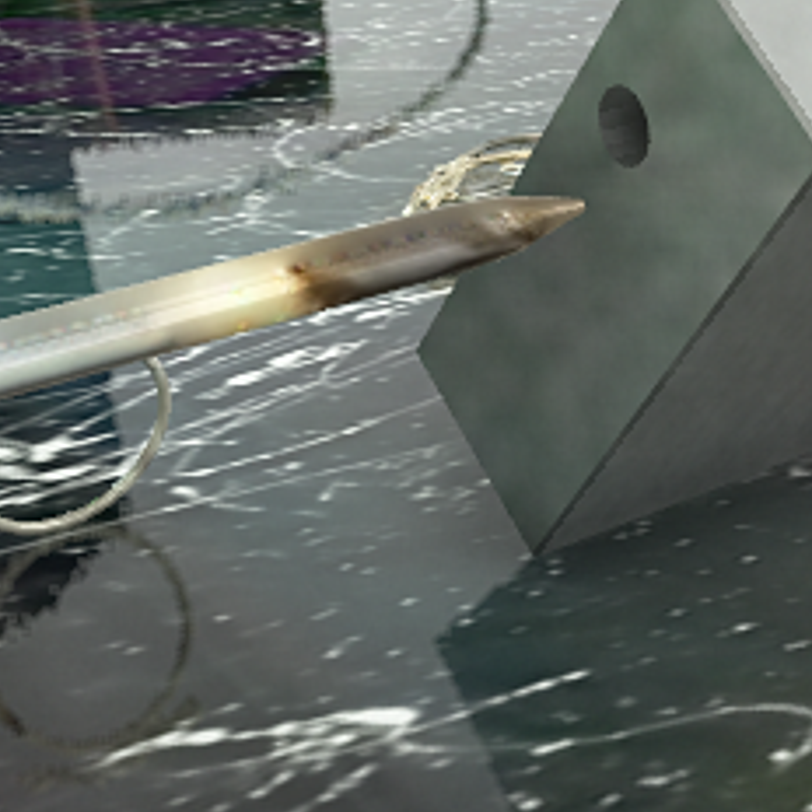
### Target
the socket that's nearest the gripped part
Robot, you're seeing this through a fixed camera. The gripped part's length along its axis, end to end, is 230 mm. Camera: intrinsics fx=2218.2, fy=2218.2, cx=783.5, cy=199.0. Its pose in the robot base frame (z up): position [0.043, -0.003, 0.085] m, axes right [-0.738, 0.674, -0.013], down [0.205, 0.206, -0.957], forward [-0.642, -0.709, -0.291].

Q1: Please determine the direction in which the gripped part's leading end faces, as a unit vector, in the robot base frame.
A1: [-0.98, 0.19, 0.07]
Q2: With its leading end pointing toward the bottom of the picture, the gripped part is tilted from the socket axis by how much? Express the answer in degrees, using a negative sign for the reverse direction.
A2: 0
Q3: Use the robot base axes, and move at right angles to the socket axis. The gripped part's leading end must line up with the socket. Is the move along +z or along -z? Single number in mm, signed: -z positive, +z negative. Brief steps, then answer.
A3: Move toward the bottom of the picture ≈ -5.0 mm, along [0.00, 0.34, -0.94]
Move to the far side ≈ -0.2 mm, along [0.00, -0.94, -0.34]
z: -5.0 × -0.94 + -0.2 × -0.34 = 4.8 mm
So: -4.8
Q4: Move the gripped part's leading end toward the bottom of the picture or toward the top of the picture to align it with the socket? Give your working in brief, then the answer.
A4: Leading end at (582, 205), socket at (623, 126)
Gap along the axis ≈ 5.3 mm
Pushed straight in, it lands at (637, 190)
Its miss has a component of 65.8 px toward the bottom of the picture
Scale that way ≈ 13.17 px/mm
Offset = 65.8 / 13.17 = 5.0 mm
So: Up
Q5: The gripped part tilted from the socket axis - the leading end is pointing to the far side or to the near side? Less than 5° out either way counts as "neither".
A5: Near side
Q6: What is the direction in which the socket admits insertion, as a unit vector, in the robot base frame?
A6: [-1.00, 0.00, 0.00]
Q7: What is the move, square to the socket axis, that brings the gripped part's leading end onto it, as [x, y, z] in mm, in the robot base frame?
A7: [0.0, -1.5, 4.8]
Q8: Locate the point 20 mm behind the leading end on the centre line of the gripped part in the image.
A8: (327, 270)
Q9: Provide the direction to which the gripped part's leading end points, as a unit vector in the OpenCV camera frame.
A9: [0.85, -0.23, 0.47]
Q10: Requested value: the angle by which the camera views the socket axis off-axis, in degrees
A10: 54
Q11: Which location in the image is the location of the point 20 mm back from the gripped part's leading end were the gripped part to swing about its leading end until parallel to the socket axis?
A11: (350, 265)
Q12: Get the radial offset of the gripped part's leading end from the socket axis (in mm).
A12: 5.0
